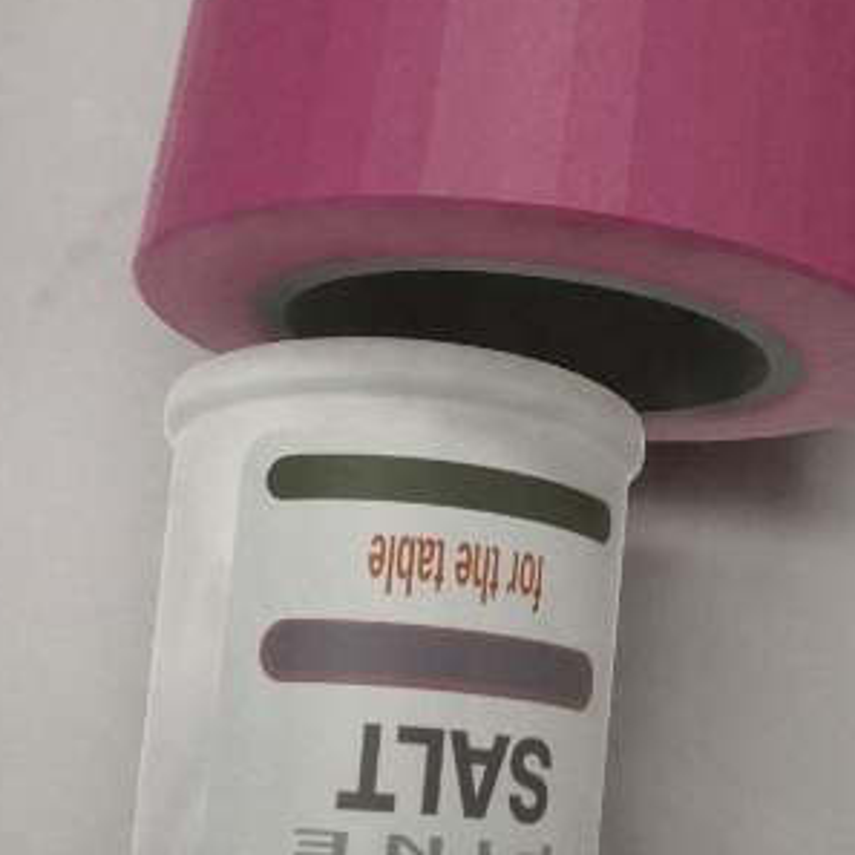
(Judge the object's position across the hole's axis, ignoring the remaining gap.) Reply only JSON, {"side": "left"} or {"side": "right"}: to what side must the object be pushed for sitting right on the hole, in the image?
{"side": "right"}
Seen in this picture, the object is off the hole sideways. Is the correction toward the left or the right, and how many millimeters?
Toward the right, 10.1 mm
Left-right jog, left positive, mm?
-10.1 mm
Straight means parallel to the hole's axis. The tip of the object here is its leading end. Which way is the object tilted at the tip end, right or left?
Left
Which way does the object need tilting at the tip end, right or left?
Right
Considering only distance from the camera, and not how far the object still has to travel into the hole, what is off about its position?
It is too far from the camera
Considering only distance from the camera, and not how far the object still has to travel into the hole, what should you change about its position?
Move it closer to the camera
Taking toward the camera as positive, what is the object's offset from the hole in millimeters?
-4.0 mm
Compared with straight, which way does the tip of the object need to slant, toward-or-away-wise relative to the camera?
Toward the camera
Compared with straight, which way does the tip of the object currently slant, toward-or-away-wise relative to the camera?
Away from the camera
